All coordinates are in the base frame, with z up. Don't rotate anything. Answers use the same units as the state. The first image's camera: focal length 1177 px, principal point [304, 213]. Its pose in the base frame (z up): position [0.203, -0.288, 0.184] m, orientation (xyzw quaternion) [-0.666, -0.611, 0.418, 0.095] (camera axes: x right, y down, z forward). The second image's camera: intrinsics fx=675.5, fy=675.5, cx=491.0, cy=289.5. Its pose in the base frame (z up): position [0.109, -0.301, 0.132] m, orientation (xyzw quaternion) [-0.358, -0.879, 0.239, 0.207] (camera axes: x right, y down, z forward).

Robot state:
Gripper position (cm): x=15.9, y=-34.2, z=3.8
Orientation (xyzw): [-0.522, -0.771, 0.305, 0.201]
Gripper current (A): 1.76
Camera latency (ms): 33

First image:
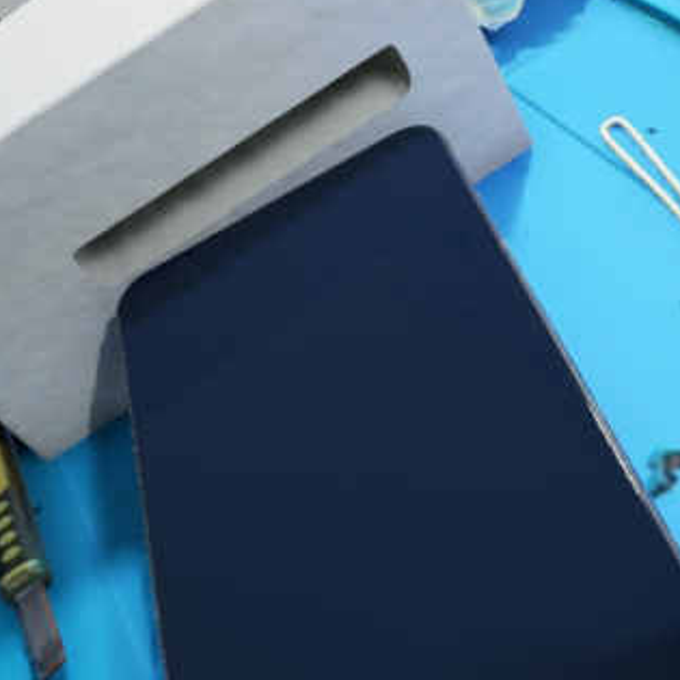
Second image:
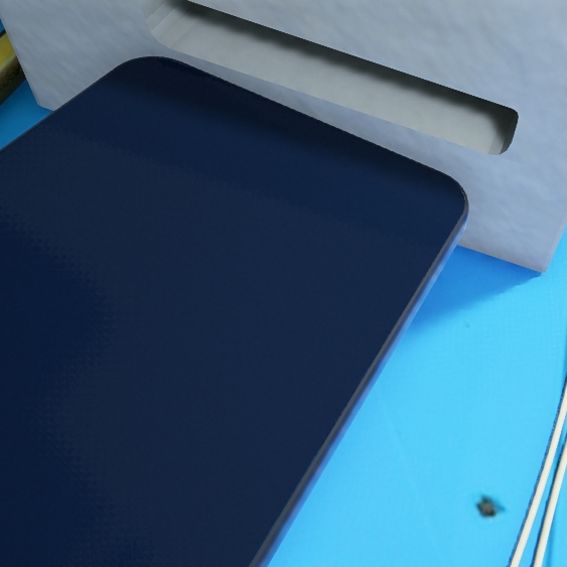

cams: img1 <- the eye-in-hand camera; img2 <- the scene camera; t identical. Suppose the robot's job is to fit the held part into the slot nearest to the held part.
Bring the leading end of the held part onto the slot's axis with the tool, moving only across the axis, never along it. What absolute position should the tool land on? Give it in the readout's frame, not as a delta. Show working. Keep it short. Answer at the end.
Now at x=15.9, y=-34.2, z=3.8
Move by x=0.0, y=0.0, z=0.6
x: 15.9 + 0.0 = 15.9
y: -34.2 + 0.0 = -34.2
z: 3.8 + 0.6 = 4.4
Answer: x=15.9, y=-34.2, z=4.4
